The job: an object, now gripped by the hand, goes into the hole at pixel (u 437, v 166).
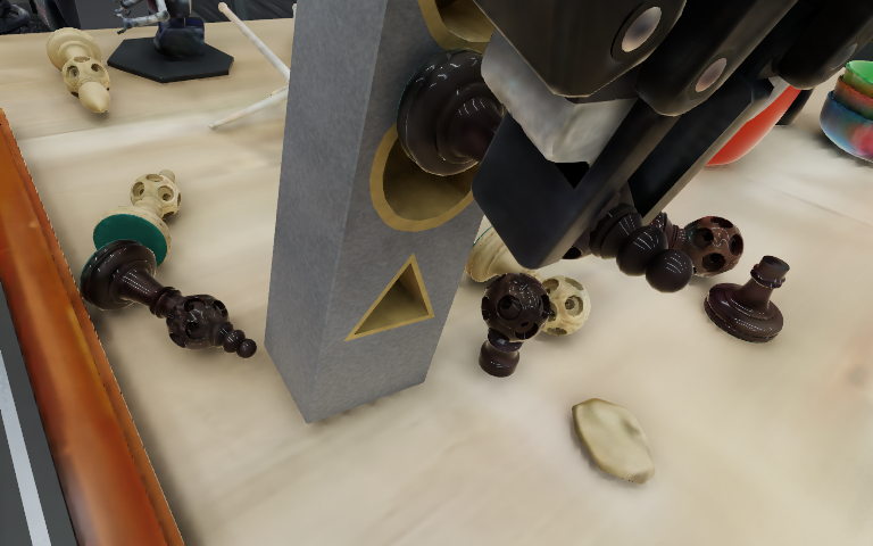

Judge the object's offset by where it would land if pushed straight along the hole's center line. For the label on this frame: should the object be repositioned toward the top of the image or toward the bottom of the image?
Bottom
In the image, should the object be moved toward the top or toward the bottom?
Bottom
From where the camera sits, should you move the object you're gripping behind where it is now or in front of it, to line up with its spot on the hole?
Behind
